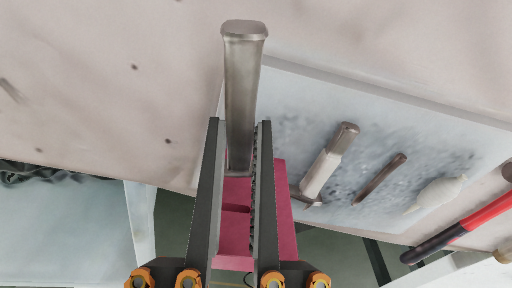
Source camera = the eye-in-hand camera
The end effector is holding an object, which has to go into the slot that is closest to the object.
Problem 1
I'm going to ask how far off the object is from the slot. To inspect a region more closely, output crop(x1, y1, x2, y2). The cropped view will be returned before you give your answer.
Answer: crop(160, 80, 340, 260)
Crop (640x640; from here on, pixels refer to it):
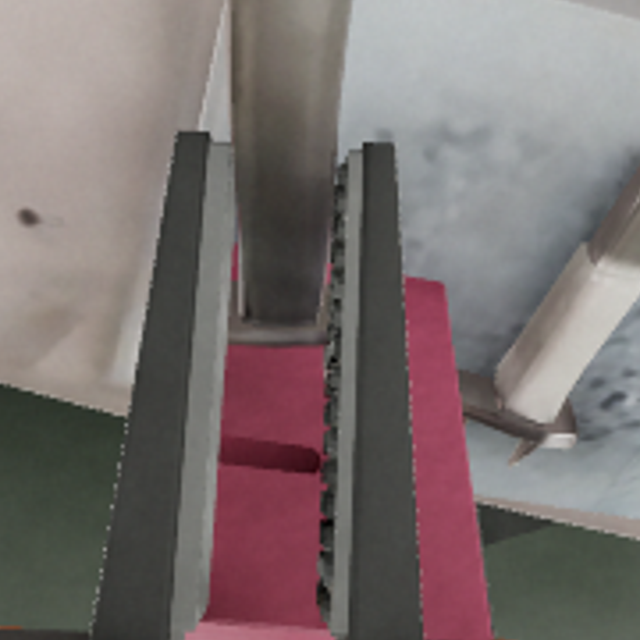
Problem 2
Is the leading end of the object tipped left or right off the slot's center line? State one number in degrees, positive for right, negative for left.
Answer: 8
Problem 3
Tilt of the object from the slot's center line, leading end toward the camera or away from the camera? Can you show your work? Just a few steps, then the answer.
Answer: Leading end at (272, 381)
50 mm back along its center line: (275, 254)
If it were straight, that would be at (334, 221)
The difference has a component of 44.7 px toward the camera
At about 3.83 px/mm, that's 44.7 / 3.83 = 11.7 mm
Its rear end leans asin(11.7 / 50) = 14° that way, so its leading end points away from the camera
Final answer: away
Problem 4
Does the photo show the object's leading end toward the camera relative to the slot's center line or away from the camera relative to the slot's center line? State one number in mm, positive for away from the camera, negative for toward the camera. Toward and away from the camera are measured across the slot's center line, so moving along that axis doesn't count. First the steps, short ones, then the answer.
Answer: Leading end at (272, 381), slot at (255, 453)
Gap along the axis ≈ 14.9 mm
Pushed straight in, it lands at (257, 419)
Its miss has a component of 32.9 px away from the camera
Scale that way ≈ 3.76 px/mm
Offset = 32.9 / 3.76 = 8.8 mm
Final answer: 8.8
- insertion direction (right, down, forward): [-0.28, 0.70, 0.66]
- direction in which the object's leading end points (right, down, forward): [-0.07, 0.58, 0.81]
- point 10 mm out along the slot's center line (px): (265, 429)
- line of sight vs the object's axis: 26°
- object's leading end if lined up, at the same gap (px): (270, 416)
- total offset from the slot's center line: 9.1 mm
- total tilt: 16°
